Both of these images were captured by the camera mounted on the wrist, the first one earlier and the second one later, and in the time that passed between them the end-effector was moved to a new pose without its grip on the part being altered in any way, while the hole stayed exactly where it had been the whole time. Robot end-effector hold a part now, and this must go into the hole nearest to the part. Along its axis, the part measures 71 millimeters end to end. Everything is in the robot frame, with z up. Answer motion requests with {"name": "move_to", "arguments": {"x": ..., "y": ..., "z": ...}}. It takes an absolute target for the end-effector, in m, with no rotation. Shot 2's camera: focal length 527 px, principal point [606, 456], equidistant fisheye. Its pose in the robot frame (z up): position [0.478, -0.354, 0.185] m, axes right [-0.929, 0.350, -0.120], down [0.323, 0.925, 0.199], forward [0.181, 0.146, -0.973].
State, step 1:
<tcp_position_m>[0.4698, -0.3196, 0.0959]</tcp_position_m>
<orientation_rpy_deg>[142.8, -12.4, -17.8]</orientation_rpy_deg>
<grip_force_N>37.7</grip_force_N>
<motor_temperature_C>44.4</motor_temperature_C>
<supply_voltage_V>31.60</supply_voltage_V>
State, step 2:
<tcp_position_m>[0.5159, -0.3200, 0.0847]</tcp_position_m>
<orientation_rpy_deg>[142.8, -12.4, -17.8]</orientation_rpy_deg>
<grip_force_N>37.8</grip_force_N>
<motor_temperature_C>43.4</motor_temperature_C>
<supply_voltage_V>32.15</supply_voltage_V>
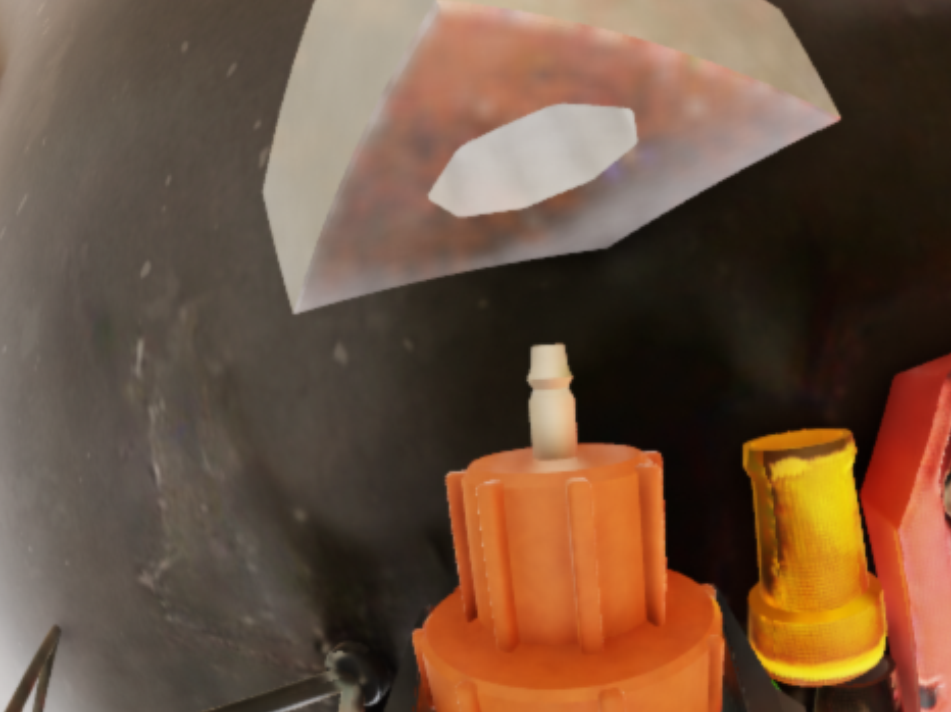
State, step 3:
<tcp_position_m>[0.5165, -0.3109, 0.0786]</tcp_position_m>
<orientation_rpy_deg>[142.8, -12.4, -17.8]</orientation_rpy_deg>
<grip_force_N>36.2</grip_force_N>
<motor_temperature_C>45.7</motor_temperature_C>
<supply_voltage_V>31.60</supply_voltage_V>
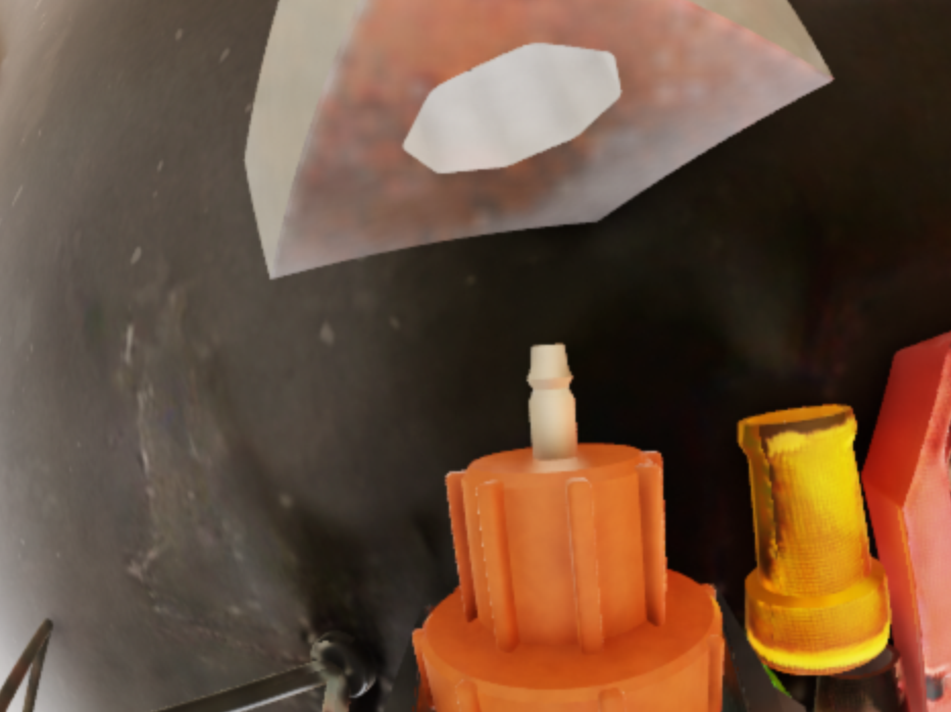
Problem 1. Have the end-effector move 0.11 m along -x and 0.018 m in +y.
{"name": "move_to", "arguments": {"x": 0.4065, "y": -0.2929, "z": 0.0786}}
